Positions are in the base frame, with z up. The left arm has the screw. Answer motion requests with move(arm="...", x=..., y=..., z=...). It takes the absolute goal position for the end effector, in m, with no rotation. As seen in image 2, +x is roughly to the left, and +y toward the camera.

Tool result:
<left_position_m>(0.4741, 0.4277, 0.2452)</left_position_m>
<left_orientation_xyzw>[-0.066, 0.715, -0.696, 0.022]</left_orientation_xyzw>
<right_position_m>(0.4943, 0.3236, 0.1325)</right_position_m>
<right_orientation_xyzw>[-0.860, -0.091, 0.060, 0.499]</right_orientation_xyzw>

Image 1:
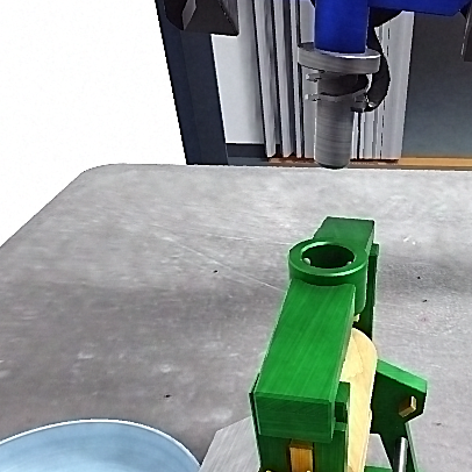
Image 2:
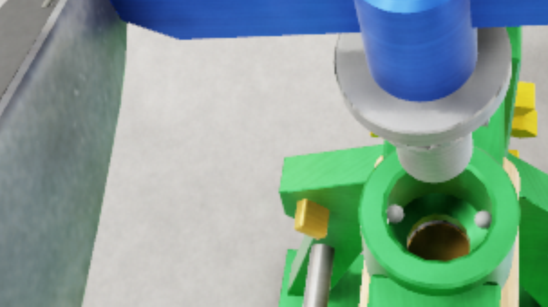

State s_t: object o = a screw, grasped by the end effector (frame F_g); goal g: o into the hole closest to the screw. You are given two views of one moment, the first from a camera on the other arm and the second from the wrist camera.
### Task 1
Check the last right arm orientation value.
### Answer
[-0.860, -0.091, 0.060, 0.499]

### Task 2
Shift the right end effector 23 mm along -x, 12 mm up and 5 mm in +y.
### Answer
move(arm="right", x=0.4713, y=0.3286, z=0.1445)
